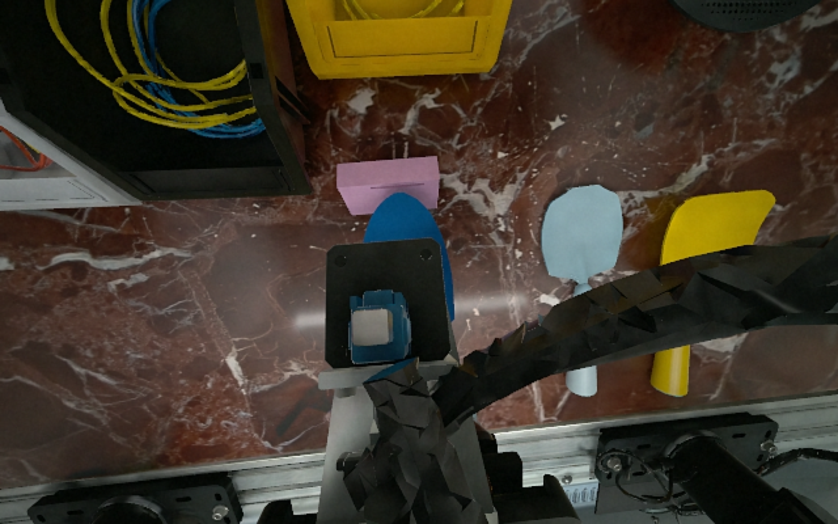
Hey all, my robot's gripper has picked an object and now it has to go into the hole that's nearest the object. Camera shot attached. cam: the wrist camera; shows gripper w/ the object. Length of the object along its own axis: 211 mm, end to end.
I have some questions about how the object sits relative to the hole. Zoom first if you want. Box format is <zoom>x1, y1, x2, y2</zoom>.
<zoom>310, 120, 450, 260</zoom>
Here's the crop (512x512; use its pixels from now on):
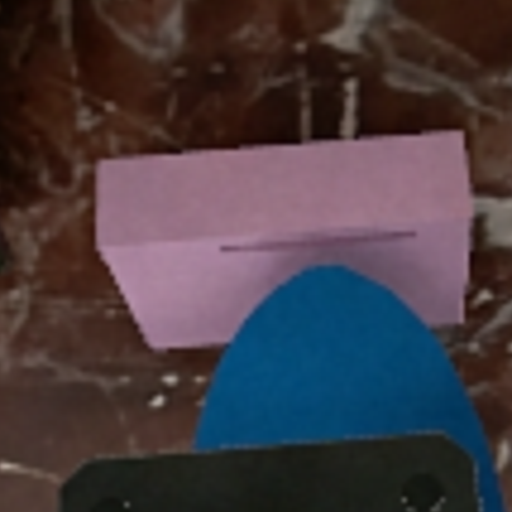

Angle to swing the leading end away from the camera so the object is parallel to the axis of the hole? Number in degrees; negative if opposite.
+19

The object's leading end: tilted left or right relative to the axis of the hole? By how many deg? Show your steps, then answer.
Leading end at (324,266)
20 mm back along its center line: (332,377)
If it were straight, that would be at (331,365)
The difference has a component of 0.4 px right
At about 5.6 px/mm, that's 0.4 / 5.6 = 0.1 mm
Its tail end leans asin(0.1 / 20) = 0° that way
=> 0°

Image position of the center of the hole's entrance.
(319,243)

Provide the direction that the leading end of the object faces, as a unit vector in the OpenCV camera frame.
[-0.08, -1.00, -0.01]

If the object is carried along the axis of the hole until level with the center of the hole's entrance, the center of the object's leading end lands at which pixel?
(322,243)
